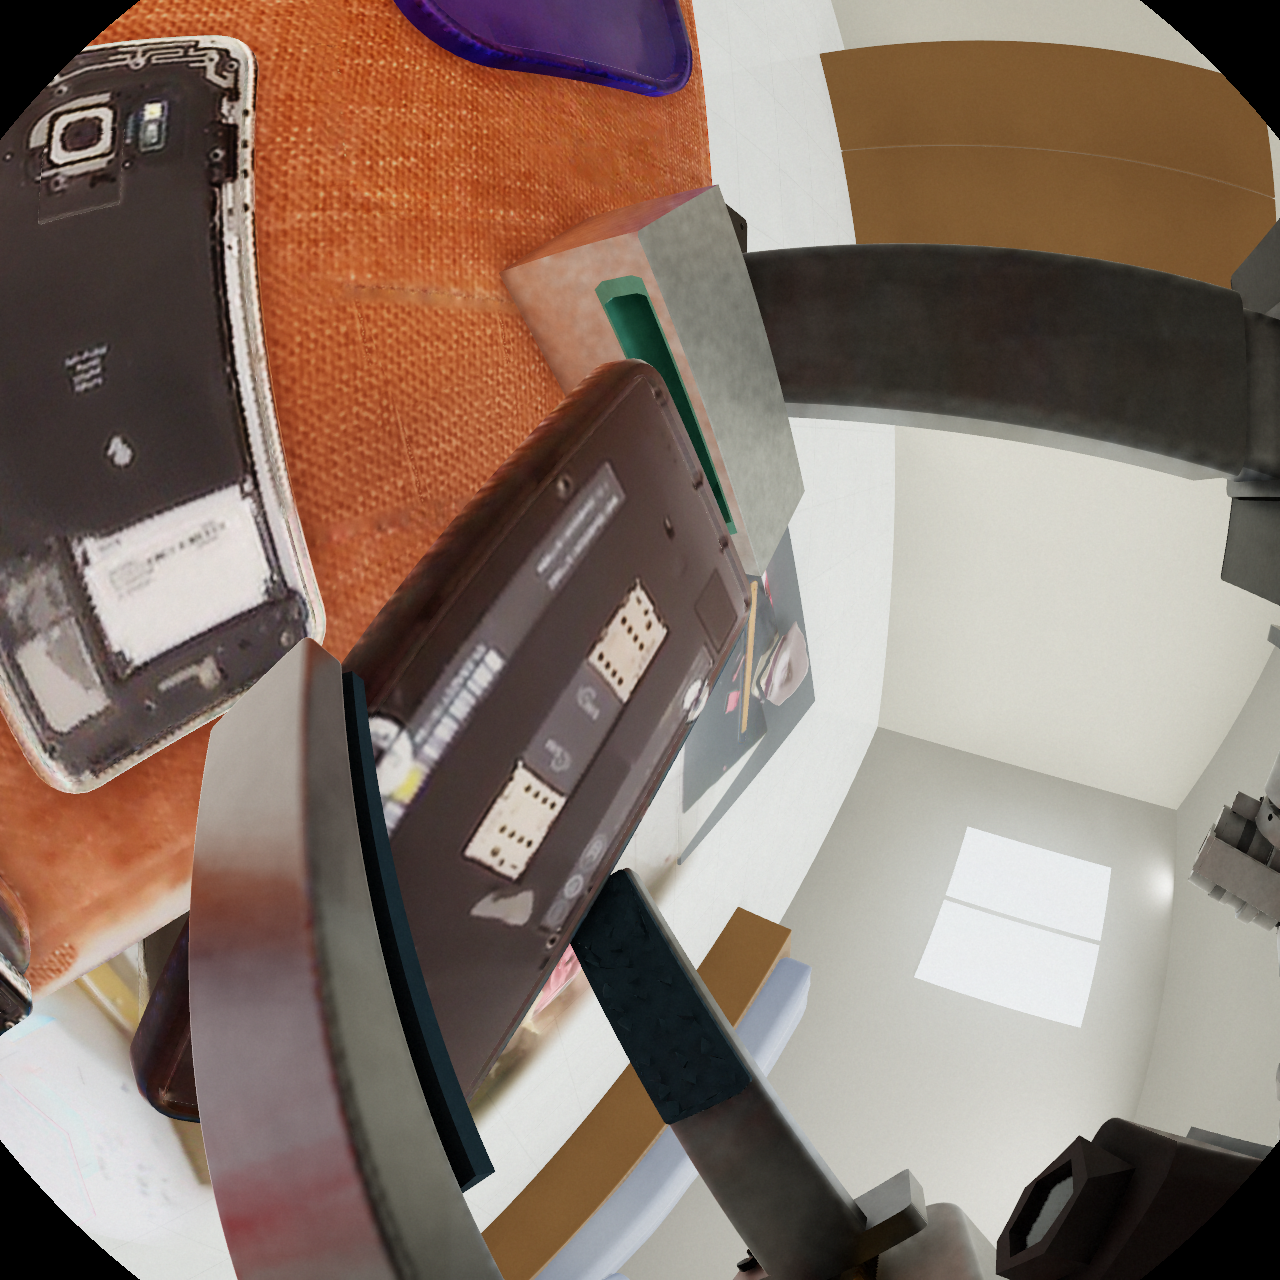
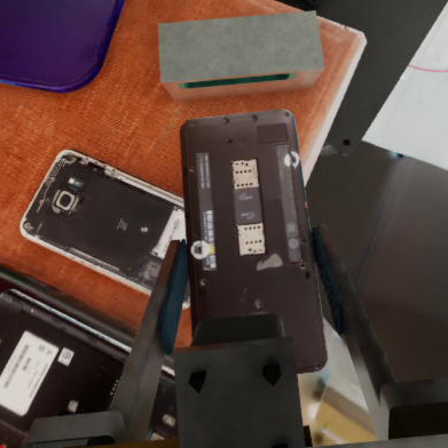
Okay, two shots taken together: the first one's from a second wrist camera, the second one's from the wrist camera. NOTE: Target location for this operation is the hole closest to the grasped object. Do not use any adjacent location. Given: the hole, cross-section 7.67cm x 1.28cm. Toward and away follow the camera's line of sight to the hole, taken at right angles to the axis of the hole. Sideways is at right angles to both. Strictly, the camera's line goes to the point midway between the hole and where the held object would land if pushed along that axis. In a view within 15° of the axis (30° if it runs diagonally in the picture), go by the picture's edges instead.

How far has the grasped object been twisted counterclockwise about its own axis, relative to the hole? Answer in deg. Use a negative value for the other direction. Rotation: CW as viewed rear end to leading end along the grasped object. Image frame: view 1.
2
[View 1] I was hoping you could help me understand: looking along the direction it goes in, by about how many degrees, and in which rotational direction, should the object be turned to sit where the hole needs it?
2° clockwise
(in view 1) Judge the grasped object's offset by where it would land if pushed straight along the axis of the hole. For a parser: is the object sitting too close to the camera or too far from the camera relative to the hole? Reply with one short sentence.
It is too close to the camera.
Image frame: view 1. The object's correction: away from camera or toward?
Away from the camera.
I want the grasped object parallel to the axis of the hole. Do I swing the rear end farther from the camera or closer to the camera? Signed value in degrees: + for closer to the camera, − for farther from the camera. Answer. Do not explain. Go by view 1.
0
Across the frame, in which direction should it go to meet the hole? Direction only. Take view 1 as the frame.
left
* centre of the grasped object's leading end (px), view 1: [698, 492]
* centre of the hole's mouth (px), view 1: [675, 421]
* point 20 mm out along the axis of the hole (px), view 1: [639, 467]
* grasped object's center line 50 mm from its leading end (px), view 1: [572, 687]
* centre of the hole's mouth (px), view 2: [237, 81]
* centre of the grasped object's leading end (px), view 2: [236, 115]
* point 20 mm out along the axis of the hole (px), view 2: [239, 107]
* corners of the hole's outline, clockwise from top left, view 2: [183, 83], [290, 73], [287, 79], [186, 88]
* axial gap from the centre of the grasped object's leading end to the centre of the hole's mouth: 30.8 mm
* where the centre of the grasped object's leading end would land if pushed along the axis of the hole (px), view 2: [231, 69]
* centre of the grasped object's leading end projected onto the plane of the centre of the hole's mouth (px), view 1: [751, 412]
